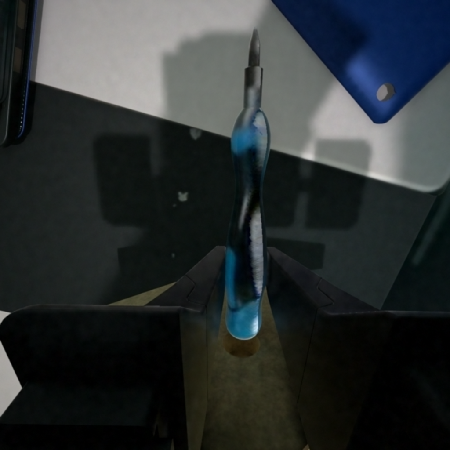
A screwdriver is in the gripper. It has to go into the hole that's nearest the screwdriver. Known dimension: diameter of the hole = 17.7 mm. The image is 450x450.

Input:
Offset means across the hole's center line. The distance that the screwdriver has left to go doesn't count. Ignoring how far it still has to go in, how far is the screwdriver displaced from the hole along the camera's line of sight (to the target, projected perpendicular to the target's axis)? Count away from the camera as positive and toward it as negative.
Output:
+4 mm
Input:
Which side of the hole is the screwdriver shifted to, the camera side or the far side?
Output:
The far side, 4 mm.
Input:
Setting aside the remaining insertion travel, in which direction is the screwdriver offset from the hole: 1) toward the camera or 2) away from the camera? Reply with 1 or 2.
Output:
2
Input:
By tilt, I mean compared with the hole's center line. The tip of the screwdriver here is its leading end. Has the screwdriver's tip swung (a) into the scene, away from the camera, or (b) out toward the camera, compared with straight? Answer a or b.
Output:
a
